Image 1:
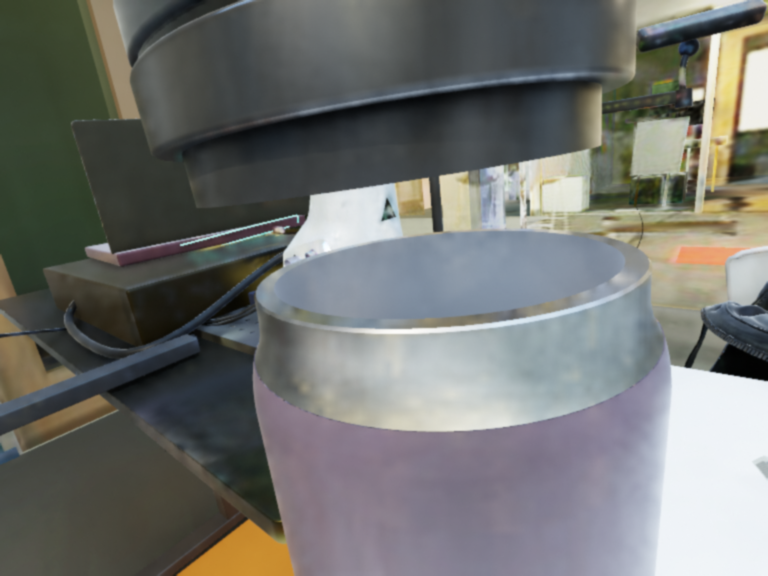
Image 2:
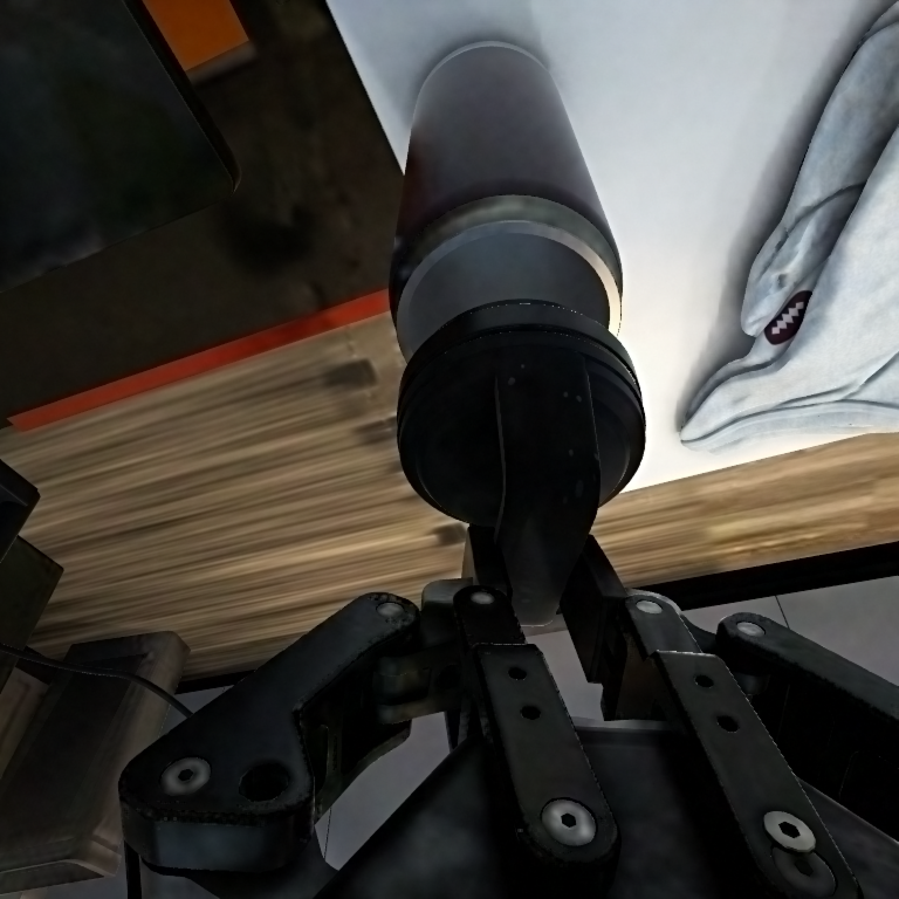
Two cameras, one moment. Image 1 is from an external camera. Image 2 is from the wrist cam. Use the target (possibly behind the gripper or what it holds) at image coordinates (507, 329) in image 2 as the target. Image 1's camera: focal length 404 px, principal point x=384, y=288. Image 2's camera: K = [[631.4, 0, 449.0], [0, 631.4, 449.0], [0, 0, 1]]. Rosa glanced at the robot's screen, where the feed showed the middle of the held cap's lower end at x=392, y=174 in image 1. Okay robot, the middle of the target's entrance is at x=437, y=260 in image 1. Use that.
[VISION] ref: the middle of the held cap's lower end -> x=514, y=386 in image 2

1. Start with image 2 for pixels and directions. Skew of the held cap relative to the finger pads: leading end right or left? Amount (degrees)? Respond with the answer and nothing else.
0 degrees

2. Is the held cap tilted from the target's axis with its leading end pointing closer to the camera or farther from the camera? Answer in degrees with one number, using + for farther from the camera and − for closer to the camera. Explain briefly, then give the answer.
If it were straight, the held cap would be seen about 39° from end-on
It's seen about 41° from end-on
Its rear end leans 41 - 39 = 2° farther from the camera, so its leading end points closer to the camera
So: -2

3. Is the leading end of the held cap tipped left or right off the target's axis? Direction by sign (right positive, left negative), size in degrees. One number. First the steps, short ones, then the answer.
Leading end at x=514, y=386
50 mm back along its center line: x=525, y=503
If it were straight, that would be at x=526, y=499
The difference has a component of 1.7 px left
At about 3.56 px/mm, that's 1.7 / 3.56 = 0.5 mm
Its rear end leans asin(0.5 / 50) = 1° that way, so its leading end points right
So: +1

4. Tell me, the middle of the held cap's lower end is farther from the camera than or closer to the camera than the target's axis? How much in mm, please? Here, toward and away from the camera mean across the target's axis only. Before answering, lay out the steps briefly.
Image 2: leading end at x=514, y=386, target at x=507, y=329
Image 1: leading end at x=392, y=174, target at x=437, y=260
Let g be the gap along the axis, d the offset away from image 2's camera, and s the offset to the right in image 2
s ≈ 0.5 mm
In image 2 it looks 19.4 mm out along the axis: 0.56 g + 0.83 d = 19.4
In image 1 it looks 16.8 mm out along the axis: 0.97 g - 0.16 d - 0.16 s = 16.8
Solving: g = 19.1 mm, d = 10.5 mm
So: farther, 10.5 mm

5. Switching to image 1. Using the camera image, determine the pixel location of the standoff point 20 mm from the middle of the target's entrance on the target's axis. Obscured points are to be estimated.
x=430, y=164

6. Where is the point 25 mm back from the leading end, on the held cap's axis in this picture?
x=371, y=24

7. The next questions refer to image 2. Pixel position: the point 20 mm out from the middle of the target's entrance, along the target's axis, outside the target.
x=511, y=364

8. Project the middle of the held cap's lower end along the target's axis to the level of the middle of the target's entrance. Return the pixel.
x=511, y=353

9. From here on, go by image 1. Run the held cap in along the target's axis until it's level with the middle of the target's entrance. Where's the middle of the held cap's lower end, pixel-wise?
x=402, y=271
